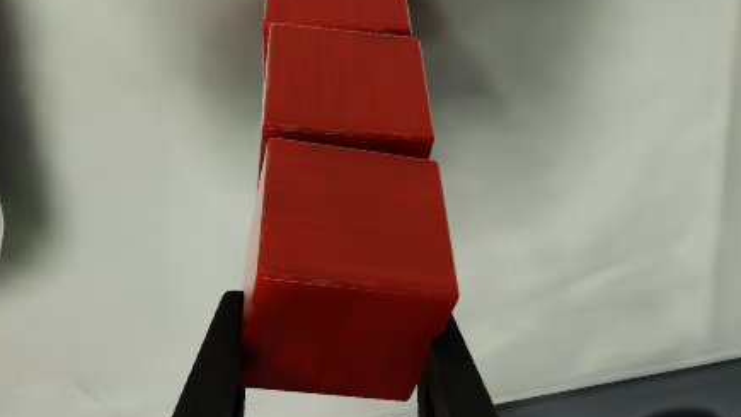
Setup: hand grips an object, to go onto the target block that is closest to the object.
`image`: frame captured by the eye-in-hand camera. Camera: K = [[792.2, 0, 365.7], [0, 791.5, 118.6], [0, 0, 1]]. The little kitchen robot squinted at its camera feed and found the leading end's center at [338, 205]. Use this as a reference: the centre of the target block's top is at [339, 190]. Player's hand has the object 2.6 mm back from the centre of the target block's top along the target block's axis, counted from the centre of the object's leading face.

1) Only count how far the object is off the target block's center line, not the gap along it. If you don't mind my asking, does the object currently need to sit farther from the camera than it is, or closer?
closer
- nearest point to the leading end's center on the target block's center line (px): [339, 200]

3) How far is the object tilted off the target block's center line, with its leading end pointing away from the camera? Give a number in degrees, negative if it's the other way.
3
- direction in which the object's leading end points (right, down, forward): [-0.04, -0.65, 0.76]
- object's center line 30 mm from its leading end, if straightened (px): [342, 345]
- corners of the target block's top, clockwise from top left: [262, 124], [437, 138], [404, 246], [251, 237]
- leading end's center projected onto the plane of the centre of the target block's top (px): [338, 195]

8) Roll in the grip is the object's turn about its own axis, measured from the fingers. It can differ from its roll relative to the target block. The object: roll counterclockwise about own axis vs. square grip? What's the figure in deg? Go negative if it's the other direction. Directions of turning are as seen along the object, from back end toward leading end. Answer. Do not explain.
-10
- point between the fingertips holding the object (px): [333, 306]

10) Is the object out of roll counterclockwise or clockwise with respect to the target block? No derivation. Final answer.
clockwise

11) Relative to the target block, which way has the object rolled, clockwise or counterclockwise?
clockwise
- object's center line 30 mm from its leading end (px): [340, 340]
